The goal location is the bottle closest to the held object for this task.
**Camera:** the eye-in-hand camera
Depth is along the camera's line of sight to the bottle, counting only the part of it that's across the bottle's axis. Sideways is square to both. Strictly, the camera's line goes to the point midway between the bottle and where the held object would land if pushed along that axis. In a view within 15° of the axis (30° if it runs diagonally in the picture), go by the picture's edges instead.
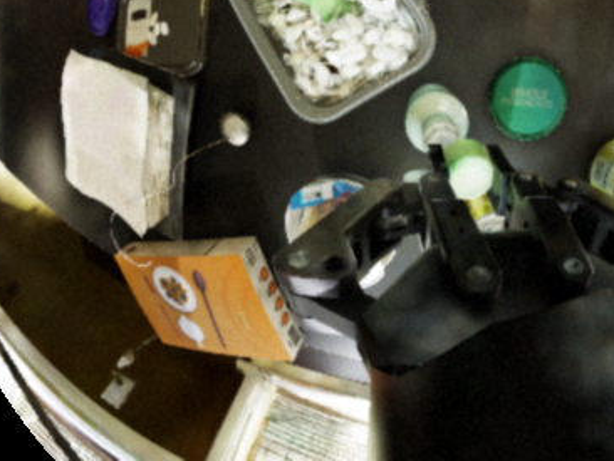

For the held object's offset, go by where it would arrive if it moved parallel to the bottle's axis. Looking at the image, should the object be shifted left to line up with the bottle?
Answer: Yes

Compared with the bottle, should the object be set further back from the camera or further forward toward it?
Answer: Further forward

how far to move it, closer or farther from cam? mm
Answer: closer, 6 mm

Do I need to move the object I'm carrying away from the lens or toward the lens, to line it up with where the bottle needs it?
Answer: I need to move it toward the lens.

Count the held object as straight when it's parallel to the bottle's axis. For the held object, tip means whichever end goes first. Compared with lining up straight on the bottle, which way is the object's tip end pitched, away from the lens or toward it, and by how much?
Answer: Toward the lens, 10°
